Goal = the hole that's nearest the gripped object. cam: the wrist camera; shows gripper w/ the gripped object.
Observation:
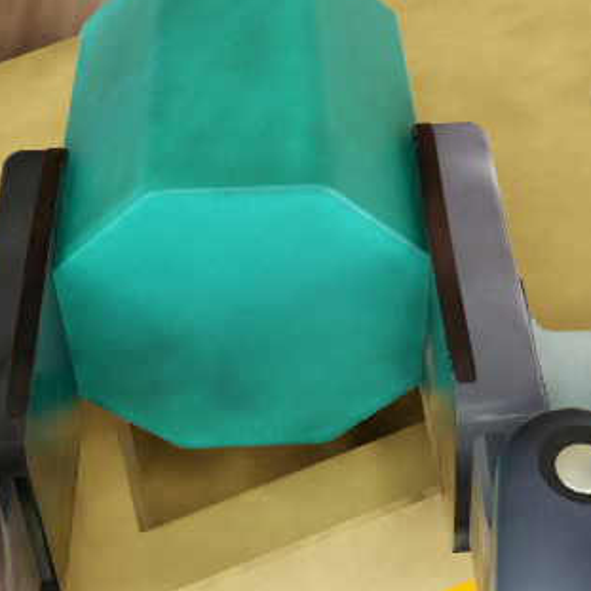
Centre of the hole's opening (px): [263, 331]
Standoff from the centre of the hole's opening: 0.5 cm
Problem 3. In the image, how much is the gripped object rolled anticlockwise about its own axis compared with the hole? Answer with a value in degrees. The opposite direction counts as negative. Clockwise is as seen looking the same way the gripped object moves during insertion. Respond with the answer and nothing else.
-15
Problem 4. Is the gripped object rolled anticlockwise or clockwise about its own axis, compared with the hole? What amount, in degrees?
15° clockwise
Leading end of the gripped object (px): [251, 302]
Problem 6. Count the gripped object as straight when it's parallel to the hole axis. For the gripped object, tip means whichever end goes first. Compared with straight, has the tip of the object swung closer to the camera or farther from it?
farther
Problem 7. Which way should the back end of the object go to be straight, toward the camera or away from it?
Away from the camera, by 8°.
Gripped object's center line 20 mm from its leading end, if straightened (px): [205, 170]
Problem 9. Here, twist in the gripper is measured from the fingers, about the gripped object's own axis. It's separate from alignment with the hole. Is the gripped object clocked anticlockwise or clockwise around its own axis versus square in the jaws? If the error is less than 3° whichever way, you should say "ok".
ok
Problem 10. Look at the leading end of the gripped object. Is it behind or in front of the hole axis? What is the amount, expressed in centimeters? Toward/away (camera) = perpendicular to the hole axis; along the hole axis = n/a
0.0 cm
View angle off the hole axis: 48°
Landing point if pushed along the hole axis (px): [261, 330]
